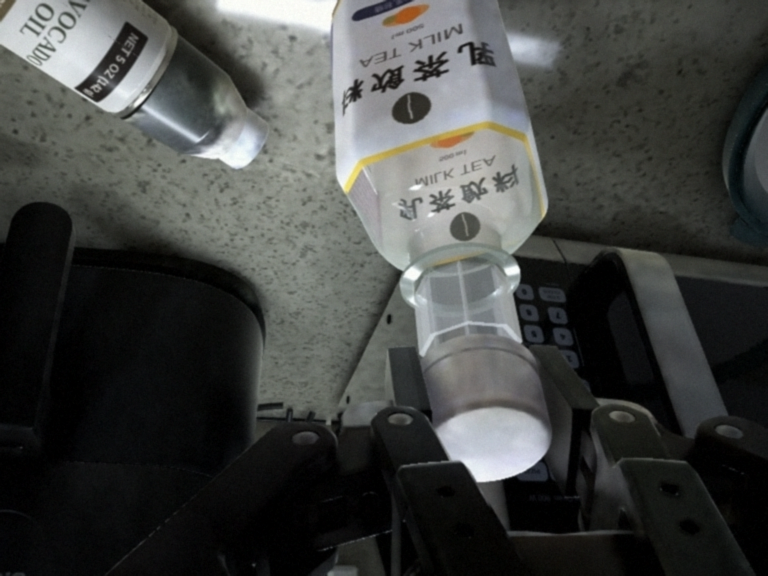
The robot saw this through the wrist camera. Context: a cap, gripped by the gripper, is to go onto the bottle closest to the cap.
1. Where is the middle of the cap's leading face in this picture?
[474, 375]

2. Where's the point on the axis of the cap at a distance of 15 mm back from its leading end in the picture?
[482, 423]

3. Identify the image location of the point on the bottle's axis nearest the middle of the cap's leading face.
[473, 369]

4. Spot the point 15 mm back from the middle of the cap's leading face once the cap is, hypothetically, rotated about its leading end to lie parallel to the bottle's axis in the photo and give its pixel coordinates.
[483, 430]

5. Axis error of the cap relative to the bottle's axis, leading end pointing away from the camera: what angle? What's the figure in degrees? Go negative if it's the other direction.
13

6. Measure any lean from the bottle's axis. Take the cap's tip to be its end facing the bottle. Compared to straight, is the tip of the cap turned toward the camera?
No

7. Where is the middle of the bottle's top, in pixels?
[470, 348]

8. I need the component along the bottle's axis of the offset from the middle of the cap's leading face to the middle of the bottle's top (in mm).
6.2

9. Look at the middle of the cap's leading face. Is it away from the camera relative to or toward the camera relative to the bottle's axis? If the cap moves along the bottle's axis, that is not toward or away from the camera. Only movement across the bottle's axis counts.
Away

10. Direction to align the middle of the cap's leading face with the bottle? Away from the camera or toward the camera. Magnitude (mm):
3.4 mm toward

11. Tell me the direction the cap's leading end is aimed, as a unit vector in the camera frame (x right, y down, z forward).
[-0.03, -0.67, 0.74]
